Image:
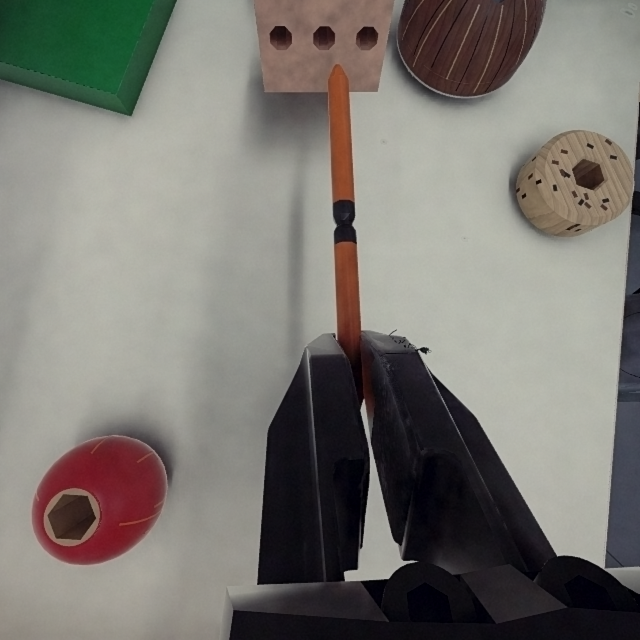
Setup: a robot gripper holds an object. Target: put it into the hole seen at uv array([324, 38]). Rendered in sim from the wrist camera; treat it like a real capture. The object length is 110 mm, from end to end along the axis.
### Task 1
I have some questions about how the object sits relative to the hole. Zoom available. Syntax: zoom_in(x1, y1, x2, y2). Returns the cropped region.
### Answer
zoom_in(250, 0, 440, 190)
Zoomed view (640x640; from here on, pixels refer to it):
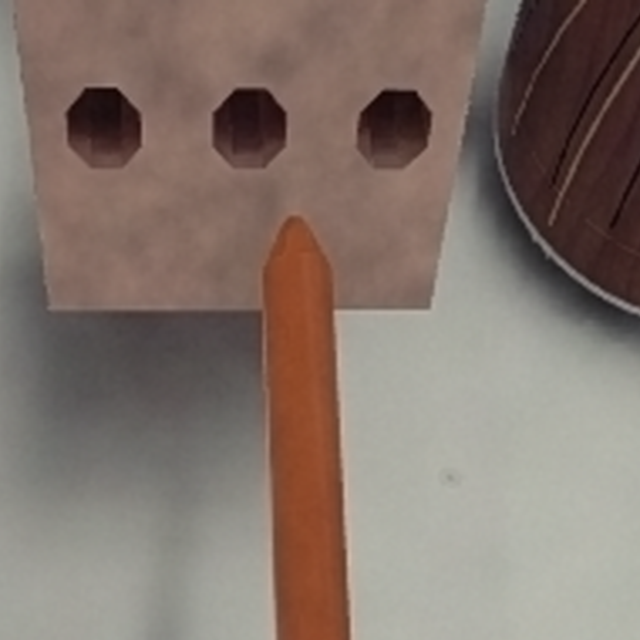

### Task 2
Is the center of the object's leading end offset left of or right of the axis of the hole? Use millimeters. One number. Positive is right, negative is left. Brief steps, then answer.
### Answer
Leading end at [294, 227], hole at [249, 130]
Gap along the axis ≈ 23.9 mm
Pushed straight in, it lands at [280, 72]
Its miss has a component of 35.6 px right
Scale that way ≈ 9.55 px/mm
Offset = 35.6 / 9.55 = 3.7 mm
=> 3.7

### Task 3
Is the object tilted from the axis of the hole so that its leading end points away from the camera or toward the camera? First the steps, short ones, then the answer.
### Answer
Leading end at [294, 227]
30 mm back along its center line: [306, 505]
If it were straight, that would be at [314, 459]
The difference has a component of 48.7 px away from the camera
At about 9.18 px/mm, that's 48.7 / 9.18 = 5.3 mm
Its rear end leans asin(5.3 / 30) = 10° that way, so its leading end points toward the camera
=> Toward

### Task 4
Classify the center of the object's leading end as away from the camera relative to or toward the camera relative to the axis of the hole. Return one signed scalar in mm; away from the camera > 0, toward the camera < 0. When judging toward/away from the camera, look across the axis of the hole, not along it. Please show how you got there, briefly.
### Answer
Leading end at [294, 227], hole at [249, 130]
Gap along the axis ≈ 23.9 mm
Pushed straight in, it lands at [280, 72]
Its miss has a component of 52.3 px toward the camera
Scale that way ≈ 10.55 px/mm
Offset = 52.3 / 10.55 = 5.0 mm
=> -5.0

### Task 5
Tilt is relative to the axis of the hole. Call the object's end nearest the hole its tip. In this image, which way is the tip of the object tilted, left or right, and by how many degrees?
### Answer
Right, 2 degrees

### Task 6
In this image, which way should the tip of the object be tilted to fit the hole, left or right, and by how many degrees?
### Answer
Left, 2 degrees

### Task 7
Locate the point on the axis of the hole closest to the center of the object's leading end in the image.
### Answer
[260, 283]
